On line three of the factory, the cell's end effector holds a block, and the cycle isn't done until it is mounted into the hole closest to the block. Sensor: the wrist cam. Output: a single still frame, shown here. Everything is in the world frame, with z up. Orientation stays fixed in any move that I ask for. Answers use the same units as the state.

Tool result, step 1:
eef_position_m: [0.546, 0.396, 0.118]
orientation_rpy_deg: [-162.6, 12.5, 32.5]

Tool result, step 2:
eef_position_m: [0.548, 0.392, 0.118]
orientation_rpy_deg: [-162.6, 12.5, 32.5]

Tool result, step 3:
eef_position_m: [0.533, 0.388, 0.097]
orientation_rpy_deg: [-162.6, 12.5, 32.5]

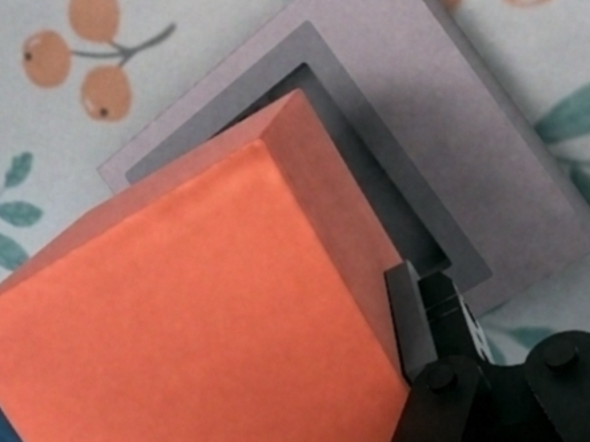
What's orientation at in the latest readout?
[-162.6, 12.5, 32.5]
